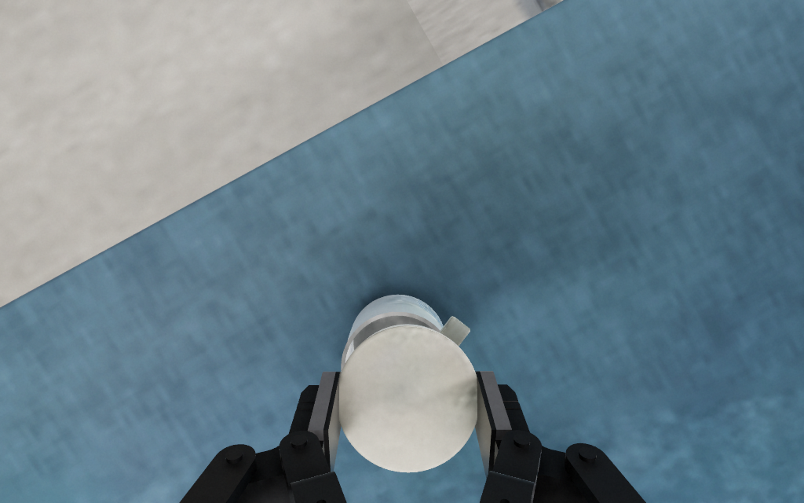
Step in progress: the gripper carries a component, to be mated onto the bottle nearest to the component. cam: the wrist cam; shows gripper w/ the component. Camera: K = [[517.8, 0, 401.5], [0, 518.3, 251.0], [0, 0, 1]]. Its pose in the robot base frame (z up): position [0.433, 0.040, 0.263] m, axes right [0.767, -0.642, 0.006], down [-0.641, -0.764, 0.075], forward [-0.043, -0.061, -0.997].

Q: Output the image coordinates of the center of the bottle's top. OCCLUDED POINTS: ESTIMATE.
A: (397, 367)
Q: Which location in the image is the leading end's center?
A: (407, 388)
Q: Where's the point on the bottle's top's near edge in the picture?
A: (396, 311)
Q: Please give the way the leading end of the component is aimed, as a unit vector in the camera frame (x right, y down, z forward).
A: [-0.01, 0.07, 1.00]
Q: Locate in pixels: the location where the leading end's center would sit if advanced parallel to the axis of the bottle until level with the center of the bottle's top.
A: (407, 381)
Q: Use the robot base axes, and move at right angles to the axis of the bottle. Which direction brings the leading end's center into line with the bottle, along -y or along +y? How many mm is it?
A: 7 mm +y
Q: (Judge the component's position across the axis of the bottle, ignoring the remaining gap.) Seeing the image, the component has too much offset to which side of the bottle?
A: The right
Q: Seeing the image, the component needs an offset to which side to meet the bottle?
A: The left
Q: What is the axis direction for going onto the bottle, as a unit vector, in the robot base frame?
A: [0.00, 0.00, -1.00]
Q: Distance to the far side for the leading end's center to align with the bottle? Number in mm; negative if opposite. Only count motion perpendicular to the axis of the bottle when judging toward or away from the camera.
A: -6
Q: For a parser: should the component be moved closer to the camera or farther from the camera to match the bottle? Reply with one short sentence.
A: It should be moved closer to the camera.
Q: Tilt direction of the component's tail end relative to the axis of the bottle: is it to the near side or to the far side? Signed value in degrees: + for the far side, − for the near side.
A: -8
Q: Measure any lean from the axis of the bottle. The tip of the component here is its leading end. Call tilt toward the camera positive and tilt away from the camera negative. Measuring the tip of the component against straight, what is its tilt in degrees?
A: -8°
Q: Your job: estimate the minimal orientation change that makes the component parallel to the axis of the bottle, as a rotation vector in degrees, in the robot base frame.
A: [6, -5, 0]
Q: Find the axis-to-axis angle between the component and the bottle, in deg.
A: 8
